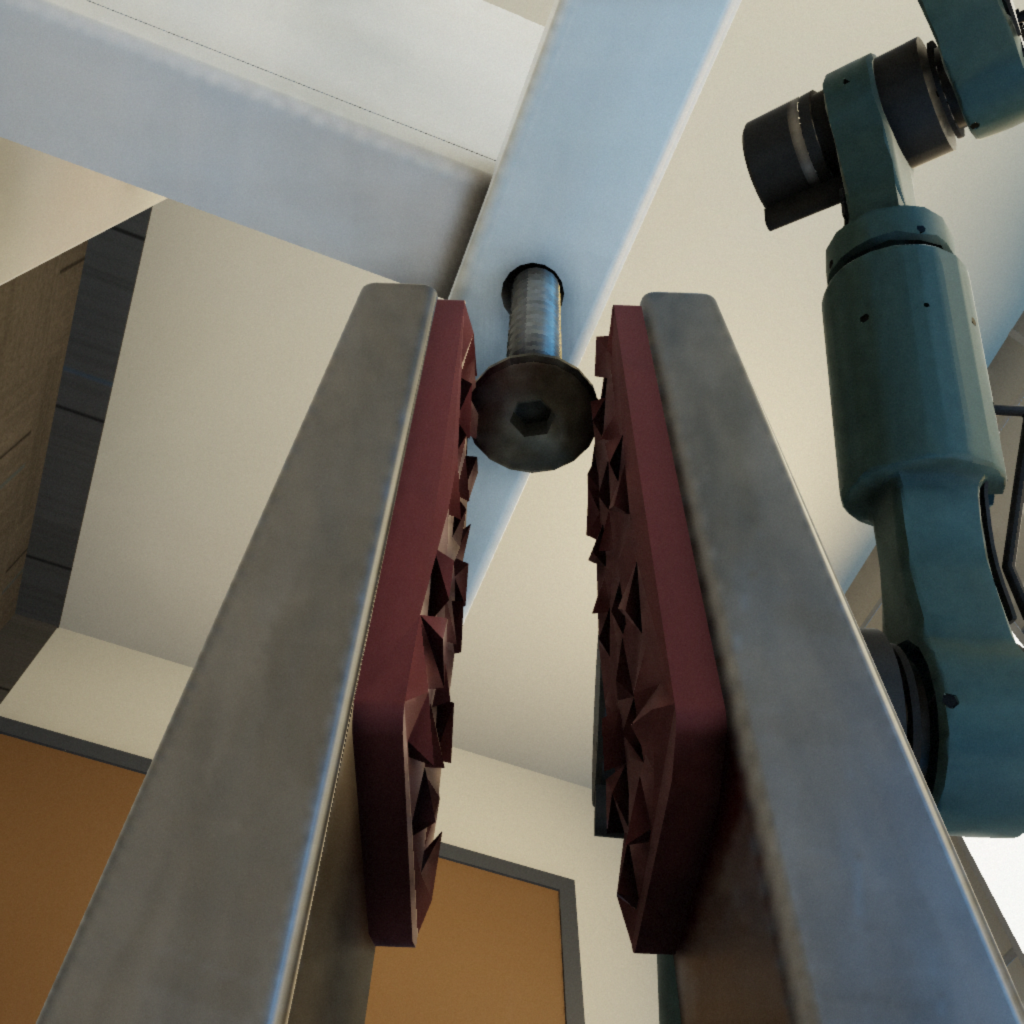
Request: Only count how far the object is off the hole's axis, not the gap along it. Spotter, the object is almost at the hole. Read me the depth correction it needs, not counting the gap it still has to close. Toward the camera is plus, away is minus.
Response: -1.5 mm
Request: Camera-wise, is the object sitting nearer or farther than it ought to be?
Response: nearer
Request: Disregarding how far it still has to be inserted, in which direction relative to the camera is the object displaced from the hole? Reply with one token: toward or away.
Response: toward
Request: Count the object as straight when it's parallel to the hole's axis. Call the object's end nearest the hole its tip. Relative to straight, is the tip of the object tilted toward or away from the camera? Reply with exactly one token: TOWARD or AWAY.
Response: TOWARD
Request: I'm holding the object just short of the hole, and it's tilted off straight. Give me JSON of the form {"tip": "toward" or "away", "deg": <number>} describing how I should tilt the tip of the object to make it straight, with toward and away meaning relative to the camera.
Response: {"tip": "away", "deg": 6}
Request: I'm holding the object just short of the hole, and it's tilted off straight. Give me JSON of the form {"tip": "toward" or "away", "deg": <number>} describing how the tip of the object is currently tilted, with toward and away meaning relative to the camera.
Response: {"tip": "toward", "deg": 6}
